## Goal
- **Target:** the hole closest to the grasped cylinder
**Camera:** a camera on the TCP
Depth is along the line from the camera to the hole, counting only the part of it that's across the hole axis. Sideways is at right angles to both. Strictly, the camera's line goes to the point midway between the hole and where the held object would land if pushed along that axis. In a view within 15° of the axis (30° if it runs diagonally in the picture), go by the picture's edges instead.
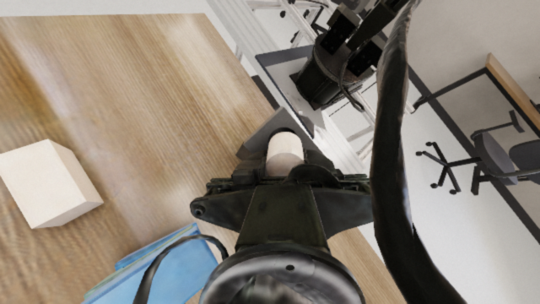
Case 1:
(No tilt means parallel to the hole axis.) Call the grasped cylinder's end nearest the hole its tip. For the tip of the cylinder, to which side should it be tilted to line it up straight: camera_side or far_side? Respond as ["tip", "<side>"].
["tip", "far_side"]

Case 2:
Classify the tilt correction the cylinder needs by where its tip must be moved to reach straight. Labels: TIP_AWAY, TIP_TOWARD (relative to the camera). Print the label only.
TIP_AWAY

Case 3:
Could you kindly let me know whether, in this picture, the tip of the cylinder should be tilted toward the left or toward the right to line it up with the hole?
The tip should be tilted toward the left.

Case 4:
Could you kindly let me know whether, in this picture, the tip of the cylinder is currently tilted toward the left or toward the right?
The tip is tilted toward the right.
